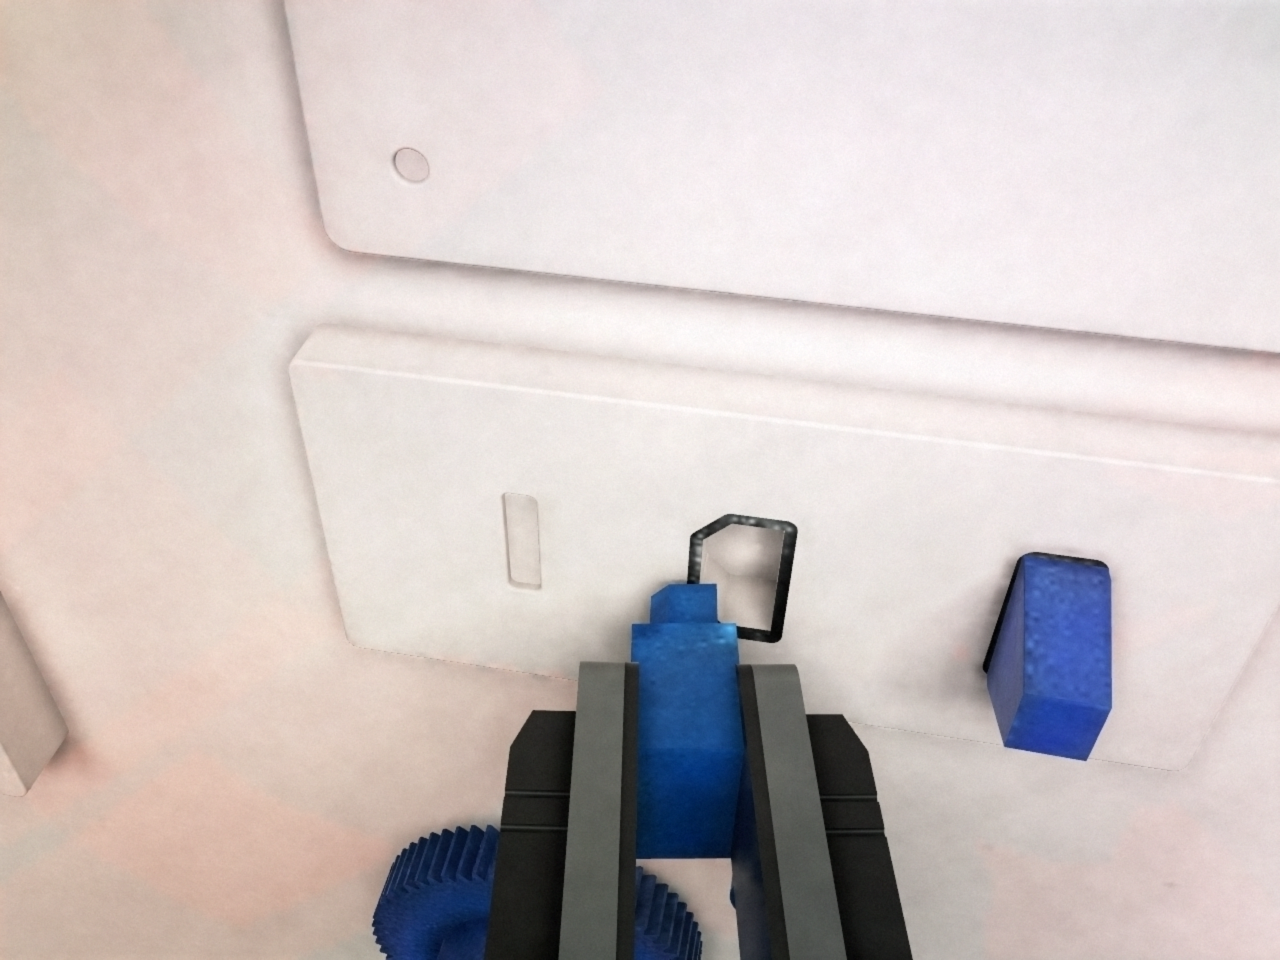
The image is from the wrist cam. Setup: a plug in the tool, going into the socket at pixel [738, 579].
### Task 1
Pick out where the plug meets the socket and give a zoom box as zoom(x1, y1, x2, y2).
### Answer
zoom(340, 400, 850, 910)
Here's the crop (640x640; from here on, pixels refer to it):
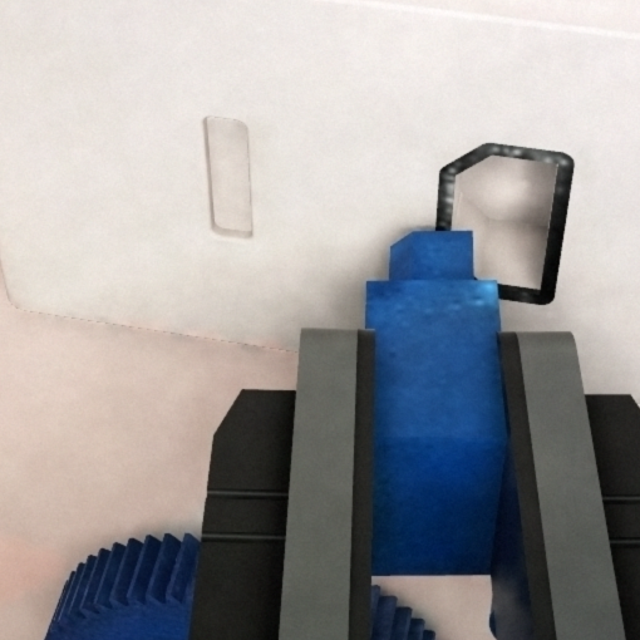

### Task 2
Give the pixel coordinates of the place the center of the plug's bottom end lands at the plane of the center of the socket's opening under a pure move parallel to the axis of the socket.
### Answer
(431, 269)

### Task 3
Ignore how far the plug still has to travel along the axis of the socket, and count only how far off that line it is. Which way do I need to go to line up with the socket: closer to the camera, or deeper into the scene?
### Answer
Closer to the camera.

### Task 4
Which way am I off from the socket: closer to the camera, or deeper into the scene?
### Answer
Deeper into the scene.

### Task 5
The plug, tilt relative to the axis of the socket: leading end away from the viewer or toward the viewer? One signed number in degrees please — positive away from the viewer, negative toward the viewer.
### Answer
+1

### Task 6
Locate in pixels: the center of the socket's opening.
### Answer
(499, 225)

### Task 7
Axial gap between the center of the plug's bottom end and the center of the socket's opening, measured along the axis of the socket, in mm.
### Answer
2.6 mm

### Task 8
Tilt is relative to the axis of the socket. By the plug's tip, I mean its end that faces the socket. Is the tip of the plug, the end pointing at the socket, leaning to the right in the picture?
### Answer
No

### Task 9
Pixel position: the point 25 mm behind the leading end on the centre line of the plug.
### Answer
(435, 497)

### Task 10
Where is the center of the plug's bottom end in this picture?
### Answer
(428, 287)

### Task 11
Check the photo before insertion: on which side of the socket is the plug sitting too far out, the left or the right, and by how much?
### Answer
The left, 6.0 mm

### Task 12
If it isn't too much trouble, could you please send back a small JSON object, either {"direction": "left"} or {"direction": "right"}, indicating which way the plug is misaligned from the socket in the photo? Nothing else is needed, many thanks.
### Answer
{"direction": "left"}

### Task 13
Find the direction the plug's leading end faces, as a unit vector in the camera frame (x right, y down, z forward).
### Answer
[0.00, -0.65, 0.76]
